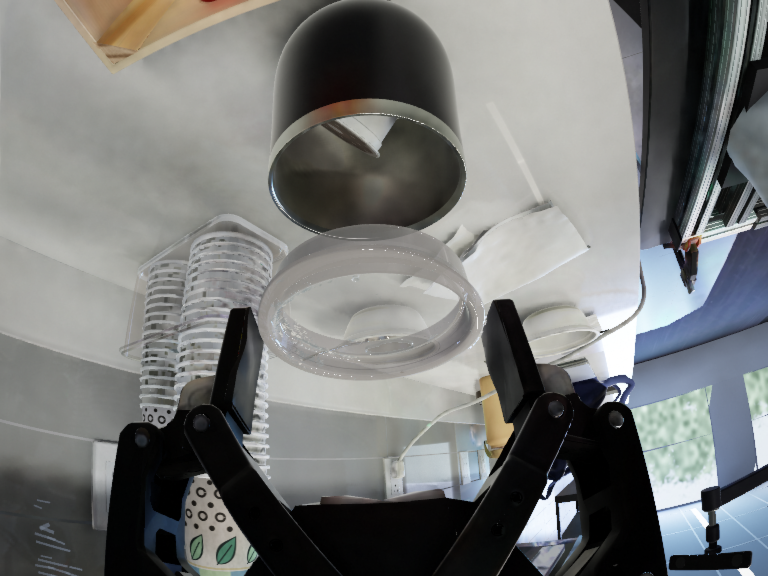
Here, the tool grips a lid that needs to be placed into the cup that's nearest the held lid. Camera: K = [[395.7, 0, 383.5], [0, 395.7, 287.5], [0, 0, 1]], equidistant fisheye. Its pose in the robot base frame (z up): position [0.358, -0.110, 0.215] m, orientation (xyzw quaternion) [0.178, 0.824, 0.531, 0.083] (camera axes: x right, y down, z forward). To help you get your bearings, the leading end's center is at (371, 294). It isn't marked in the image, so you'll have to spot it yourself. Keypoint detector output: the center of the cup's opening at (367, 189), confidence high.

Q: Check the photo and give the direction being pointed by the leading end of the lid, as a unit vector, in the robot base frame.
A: [0.09, 0.19, -0.98]
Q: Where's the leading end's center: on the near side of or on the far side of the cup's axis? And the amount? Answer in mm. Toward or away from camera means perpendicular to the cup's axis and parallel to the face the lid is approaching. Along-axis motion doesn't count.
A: 11.8 mm to the far side
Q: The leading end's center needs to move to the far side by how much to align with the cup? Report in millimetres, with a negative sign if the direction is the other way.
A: -11.8
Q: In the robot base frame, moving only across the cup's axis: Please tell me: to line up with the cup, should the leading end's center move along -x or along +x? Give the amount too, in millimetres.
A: 4.8 mm -x
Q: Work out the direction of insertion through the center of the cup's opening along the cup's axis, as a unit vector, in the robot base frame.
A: [0.00, 0.00, -1.00]
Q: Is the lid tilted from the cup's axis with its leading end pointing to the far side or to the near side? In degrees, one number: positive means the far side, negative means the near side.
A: +12
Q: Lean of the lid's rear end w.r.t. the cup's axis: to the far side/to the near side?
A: Near side
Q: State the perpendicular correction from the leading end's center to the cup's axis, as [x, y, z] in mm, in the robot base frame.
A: [-4.8, -10.8, 0.0]
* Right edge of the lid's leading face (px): (467, 289)
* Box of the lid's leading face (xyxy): [273, 223, 466, 342]
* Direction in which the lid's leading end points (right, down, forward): [-0.06, -0.79, 0.61]
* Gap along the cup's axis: 40.0 mm
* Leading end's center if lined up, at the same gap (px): (371, 280)
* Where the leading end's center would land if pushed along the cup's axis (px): (367, 206)
